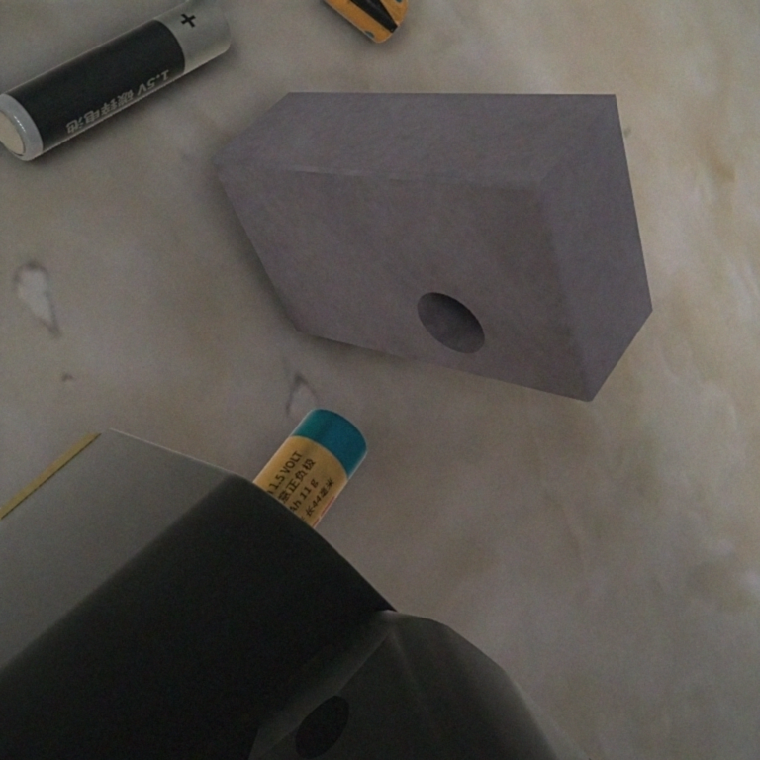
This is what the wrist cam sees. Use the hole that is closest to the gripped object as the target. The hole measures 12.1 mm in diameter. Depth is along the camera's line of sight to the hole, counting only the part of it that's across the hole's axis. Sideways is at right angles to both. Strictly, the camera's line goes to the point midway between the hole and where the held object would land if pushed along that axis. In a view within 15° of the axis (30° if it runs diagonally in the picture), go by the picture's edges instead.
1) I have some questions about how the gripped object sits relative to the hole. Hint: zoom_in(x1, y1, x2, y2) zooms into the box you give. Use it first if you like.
zoom_in(250, 220, 570, 540)
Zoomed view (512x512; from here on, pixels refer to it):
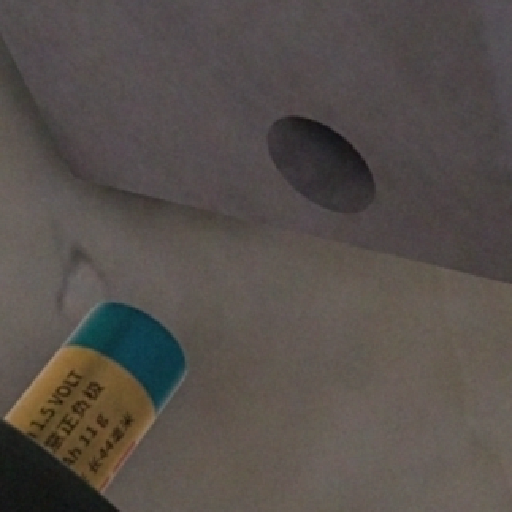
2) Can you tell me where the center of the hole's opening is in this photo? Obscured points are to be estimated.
(320, 165)
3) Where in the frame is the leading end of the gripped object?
(143, 337)
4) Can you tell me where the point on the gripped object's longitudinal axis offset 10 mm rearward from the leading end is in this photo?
(80, 420)
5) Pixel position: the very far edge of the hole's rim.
(297, 191)
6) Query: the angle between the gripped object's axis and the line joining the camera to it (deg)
60.7°
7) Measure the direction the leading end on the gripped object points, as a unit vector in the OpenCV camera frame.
[0.50, -0.67, 0.55]
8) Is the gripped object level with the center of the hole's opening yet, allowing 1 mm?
no
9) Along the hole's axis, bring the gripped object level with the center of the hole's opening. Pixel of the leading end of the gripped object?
(297, 155)
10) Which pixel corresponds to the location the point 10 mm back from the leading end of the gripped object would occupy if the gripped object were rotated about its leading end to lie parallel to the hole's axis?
(72, 419)
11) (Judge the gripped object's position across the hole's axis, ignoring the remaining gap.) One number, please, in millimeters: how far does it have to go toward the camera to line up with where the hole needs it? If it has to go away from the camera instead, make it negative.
+1.1 mm
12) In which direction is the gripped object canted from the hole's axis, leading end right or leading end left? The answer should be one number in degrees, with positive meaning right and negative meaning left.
-2.9
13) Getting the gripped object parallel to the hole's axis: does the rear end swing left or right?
left
